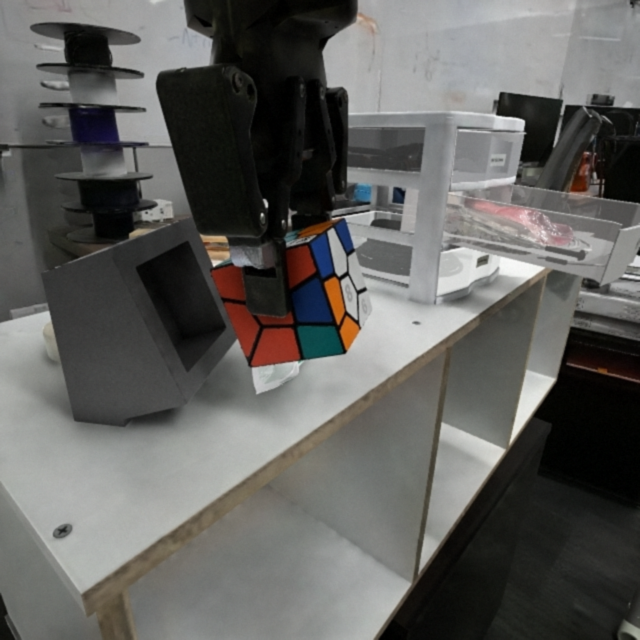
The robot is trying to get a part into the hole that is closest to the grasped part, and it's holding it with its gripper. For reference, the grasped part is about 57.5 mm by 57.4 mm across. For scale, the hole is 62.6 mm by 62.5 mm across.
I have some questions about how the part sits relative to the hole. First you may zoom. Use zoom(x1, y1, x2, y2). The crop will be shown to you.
zoom(120, 140, 510, 530)
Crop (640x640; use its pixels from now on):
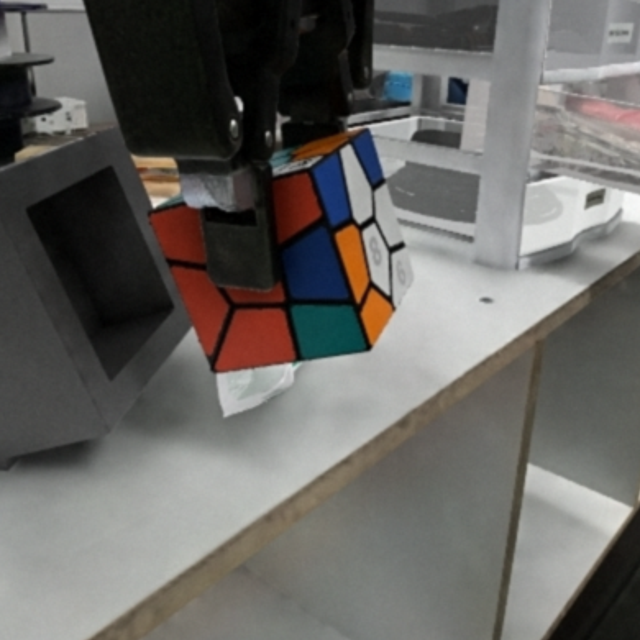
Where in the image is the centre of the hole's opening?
[111, 265]
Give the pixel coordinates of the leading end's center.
[220, 264]
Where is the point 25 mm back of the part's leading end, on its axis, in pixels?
[282, 250]
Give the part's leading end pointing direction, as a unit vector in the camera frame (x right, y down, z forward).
[-0.89, 0.17, 0.42]
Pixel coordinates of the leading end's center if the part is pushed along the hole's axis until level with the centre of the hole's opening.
[123, 292]
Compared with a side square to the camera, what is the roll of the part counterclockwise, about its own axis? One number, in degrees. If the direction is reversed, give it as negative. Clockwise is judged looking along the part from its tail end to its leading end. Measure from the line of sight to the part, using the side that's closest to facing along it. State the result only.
15
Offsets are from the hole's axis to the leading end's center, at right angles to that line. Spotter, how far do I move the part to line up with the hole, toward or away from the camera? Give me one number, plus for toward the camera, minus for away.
+2.5 mm
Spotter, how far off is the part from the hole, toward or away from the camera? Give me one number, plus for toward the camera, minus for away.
-2.5 mm
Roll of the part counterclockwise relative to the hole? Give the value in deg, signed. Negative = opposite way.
-1
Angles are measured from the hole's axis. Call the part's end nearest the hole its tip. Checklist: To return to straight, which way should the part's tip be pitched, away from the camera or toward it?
The tip should be pitched 10° toward the camera.
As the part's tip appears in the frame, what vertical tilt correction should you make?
Tip tilted down
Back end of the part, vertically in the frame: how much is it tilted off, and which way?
3°, down
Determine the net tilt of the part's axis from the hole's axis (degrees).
11
